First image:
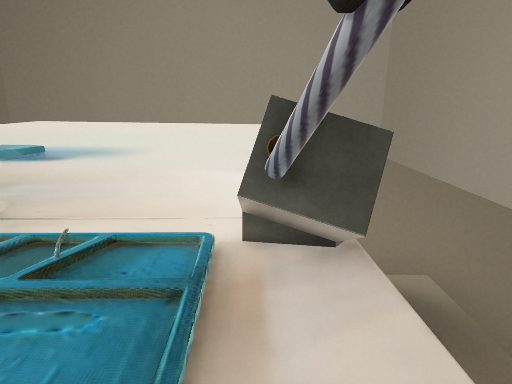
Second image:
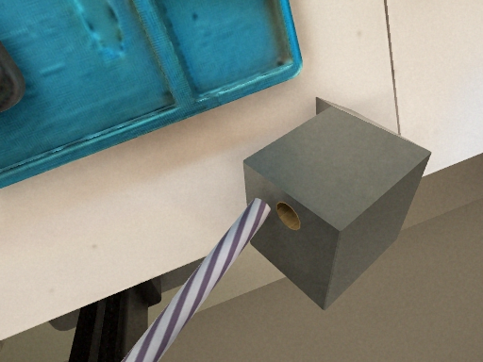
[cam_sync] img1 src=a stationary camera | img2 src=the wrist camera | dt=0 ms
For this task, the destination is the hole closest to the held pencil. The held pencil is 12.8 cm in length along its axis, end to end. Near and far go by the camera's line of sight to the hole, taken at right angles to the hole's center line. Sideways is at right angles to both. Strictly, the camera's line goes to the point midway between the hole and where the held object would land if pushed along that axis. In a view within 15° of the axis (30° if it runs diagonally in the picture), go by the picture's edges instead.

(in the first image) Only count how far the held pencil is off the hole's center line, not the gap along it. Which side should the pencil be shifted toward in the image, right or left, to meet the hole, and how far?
Right, 0.8 mm
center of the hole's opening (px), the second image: (287, 215)
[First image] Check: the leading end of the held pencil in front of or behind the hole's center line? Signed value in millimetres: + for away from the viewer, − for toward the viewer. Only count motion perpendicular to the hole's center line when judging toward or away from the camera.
-8.9
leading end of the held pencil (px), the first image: (274, 169)
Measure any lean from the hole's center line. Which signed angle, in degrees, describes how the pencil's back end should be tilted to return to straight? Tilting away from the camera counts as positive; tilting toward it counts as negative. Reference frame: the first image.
-12°
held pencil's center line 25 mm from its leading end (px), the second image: (215, 265)
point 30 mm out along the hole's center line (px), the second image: (212, 273)
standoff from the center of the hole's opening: 2.8 mm
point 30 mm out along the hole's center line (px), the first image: (289, 115)
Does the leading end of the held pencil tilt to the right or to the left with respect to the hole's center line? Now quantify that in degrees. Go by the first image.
left, 9 deg
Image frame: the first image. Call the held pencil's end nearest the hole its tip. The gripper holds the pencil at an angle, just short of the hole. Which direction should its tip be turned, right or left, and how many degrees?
Right, 9 degrees
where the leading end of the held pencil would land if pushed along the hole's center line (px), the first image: (274, 171)
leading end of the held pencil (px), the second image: (262, 205)
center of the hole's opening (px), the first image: (281, 148)
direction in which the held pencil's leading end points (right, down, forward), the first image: [-0.19, 0.34, 0.92]
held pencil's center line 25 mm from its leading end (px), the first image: (296, 134)
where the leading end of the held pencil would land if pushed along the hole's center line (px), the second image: (268, 201)
